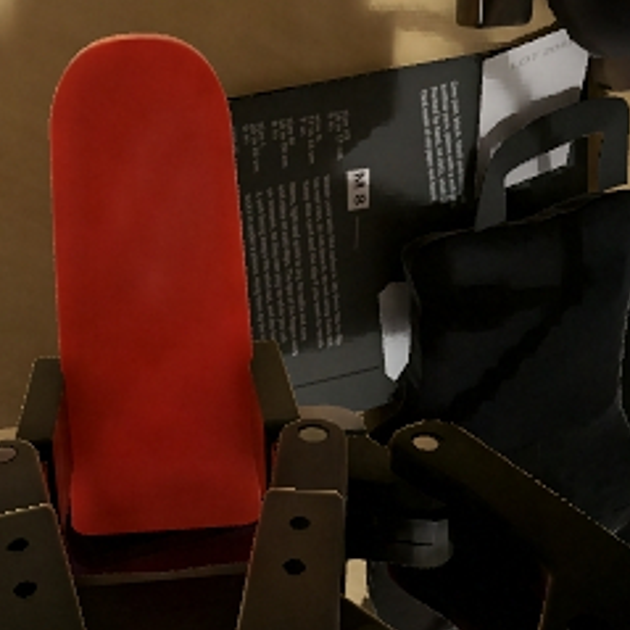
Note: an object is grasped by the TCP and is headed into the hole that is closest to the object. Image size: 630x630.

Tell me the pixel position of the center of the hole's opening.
[168, 516]

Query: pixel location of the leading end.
[167, 507]

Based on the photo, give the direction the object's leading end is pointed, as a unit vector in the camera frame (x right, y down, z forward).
[0.04, 0.95, 0.32]

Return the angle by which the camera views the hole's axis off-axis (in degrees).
54°

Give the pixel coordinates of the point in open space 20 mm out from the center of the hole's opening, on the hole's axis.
[164, 442]

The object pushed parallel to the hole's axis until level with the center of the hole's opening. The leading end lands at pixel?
[168, 525]

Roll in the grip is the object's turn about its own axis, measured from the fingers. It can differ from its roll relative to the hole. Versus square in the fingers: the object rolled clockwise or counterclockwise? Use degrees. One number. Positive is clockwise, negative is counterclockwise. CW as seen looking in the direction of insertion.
1

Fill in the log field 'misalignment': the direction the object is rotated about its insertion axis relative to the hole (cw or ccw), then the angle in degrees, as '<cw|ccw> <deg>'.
cw 18

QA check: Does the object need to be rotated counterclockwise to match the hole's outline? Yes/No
Yes

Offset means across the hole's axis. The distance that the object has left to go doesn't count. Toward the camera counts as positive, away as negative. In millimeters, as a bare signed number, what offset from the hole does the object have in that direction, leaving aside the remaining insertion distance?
3

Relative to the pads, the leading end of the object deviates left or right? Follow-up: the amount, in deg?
0°

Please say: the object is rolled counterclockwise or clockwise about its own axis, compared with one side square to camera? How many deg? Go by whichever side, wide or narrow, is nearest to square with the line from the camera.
clockwise, 2°

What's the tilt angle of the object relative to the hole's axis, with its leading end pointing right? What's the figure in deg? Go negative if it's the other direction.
0
